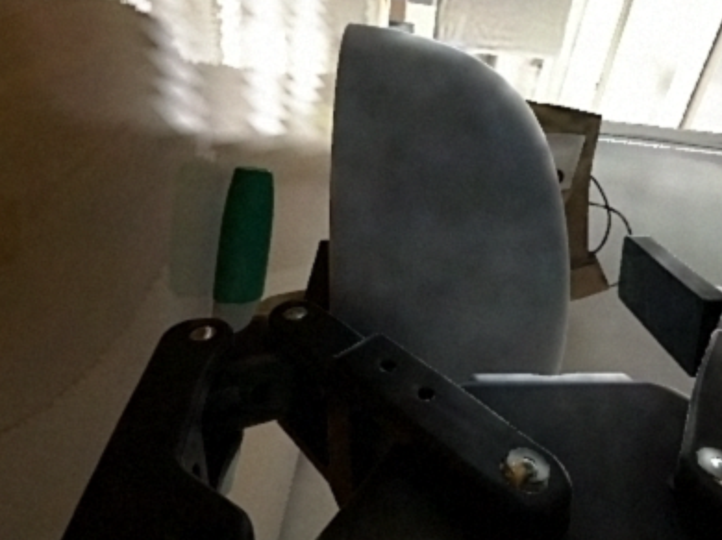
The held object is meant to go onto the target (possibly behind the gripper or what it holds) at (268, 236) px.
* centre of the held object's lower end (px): (354, 248)
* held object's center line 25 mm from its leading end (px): (416, 248)
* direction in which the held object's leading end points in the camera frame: [-1.00, 0.01, 0.01]
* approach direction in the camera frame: [-0.99, -0.12, 0.05]
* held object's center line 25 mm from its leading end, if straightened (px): (415, 256)
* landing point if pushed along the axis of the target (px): (267, 237)
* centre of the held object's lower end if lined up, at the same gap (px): (354, 247)
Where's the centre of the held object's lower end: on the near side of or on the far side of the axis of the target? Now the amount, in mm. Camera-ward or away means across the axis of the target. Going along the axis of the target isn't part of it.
Can't tell exactly from this view: probably between 4.0 mm to the near side and 8.0 mm to the far side. A closer look or another angle would help.
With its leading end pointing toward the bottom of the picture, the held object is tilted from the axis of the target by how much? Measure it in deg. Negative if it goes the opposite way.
8
